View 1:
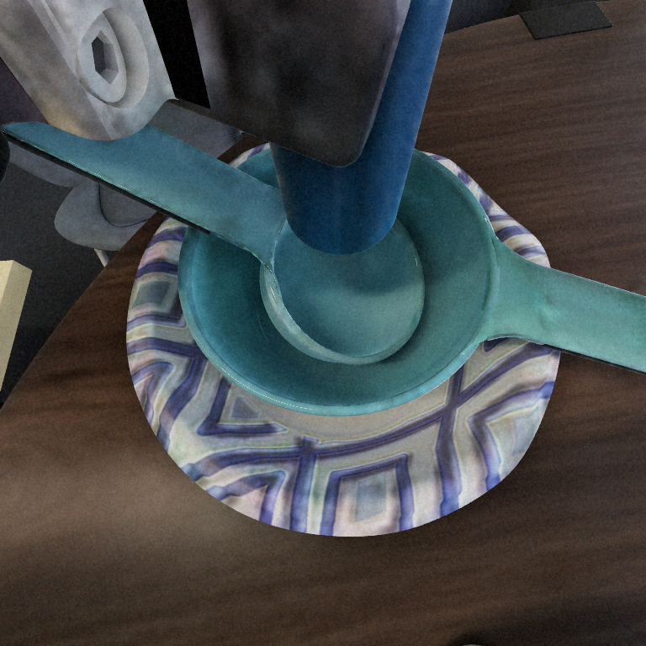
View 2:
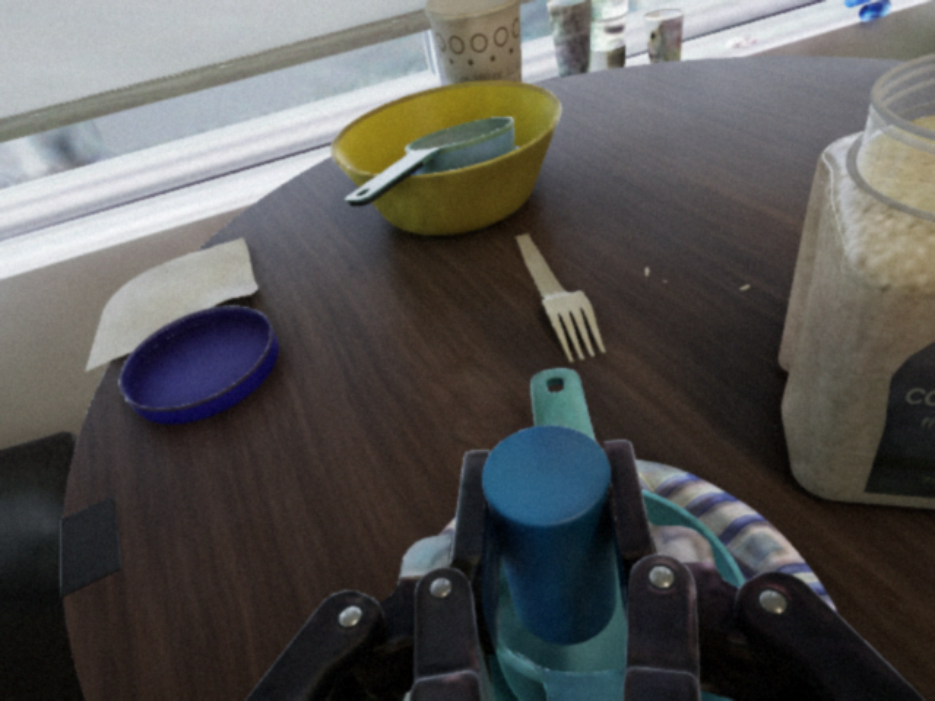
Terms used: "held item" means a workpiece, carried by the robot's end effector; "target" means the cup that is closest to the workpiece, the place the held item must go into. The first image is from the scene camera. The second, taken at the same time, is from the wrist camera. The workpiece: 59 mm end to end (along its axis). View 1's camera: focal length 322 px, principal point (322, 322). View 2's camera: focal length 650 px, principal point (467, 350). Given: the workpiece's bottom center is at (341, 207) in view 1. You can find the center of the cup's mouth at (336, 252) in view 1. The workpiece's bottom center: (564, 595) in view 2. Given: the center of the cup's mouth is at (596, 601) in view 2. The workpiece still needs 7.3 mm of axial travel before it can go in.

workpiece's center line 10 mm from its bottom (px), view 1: (341, 180)
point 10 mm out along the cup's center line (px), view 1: (335, 231)
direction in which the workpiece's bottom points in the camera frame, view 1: [0.04, 0.34, 0.94]
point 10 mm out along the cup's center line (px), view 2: (595, 584)
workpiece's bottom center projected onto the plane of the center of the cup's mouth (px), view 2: (566, 607)
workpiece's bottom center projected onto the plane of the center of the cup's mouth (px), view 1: (340, 224)
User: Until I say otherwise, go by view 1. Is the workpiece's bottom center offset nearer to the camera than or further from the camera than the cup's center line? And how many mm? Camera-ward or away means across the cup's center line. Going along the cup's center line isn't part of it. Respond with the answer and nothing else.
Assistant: further, 9 mm
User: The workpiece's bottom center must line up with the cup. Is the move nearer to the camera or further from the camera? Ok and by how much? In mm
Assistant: nearer, 9 mm
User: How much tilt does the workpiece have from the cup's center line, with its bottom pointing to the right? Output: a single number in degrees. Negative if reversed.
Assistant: 0
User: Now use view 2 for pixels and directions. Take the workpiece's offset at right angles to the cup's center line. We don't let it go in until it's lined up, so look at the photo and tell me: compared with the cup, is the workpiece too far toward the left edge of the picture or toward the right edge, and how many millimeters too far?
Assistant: Toward the left edge, 9 mm
